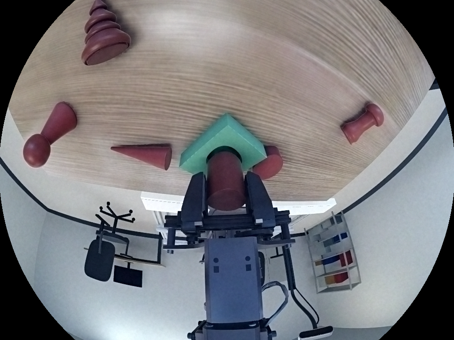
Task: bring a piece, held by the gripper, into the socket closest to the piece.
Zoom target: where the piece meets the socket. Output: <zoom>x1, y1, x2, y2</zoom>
<zoom>160, 120, 260, 220</zoom>
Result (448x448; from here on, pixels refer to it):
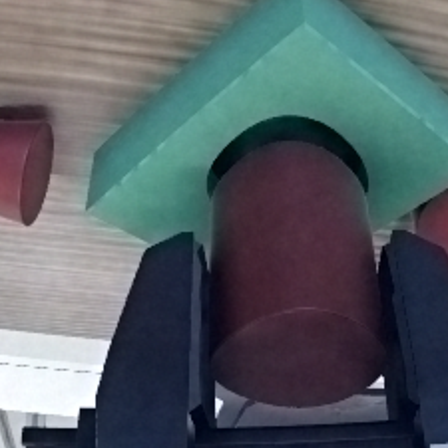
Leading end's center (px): (291,203)
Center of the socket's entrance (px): (290,187)
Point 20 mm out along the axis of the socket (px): (297,261)
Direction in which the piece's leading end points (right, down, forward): [-0.08, -0.78, 0.62]
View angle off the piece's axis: 50°
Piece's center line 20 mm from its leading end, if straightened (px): (297,278)
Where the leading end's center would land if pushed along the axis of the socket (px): (291,196)
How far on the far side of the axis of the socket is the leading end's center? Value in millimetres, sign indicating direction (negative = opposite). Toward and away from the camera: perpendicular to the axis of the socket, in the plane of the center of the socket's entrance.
3.1
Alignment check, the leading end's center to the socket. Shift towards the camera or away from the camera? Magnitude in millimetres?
3.1 mm towards
